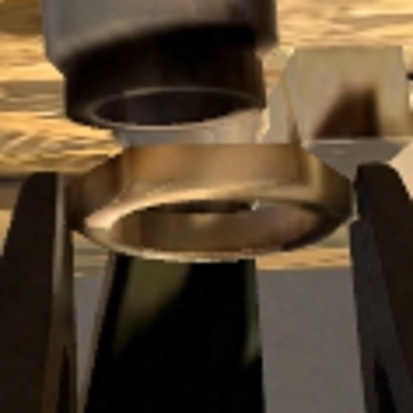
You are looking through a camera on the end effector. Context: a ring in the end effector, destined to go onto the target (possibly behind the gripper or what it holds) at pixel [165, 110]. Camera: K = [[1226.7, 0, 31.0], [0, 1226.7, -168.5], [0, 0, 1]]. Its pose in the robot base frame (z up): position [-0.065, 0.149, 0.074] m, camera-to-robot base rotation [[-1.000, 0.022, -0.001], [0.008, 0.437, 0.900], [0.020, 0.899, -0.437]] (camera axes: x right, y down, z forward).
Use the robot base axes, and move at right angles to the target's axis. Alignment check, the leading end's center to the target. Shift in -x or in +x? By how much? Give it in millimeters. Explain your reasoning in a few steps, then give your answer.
Move right ≈ -3.6 mm, along [-0.99, -0.12, 0.00]
Move away from the camera ≈ 4.7 mm, along [-0.12, 0.99, 0.00]
x: -3.6 × -0.99 + 4.7 × -0.12 = 3.0 mm
So: +x, 3.0 mm
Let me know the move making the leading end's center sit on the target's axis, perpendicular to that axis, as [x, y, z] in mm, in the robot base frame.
[3.0, 5.1, 0.0]
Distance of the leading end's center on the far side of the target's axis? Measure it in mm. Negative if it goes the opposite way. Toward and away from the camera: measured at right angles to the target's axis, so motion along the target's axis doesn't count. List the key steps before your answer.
Leading end at (206, 187), target at (165, 110)
Gap along the axis ≈ 8.8 mm
Pushed straight on, it lands at (199, 98)
Its miss has a component of 10.5 px toward the camera
Scale that way ≈ 2.25 px/mm
Offset = 10.5 / 2.25 = 4.7 mm
So: -4.7
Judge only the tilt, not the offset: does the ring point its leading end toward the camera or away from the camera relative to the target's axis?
Away
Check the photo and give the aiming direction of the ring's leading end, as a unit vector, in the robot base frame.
[-0.03, 0.13, -0.99]
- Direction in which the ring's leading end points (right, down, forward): [0.01, -0.84, 0.55]
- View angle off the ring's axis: 73°
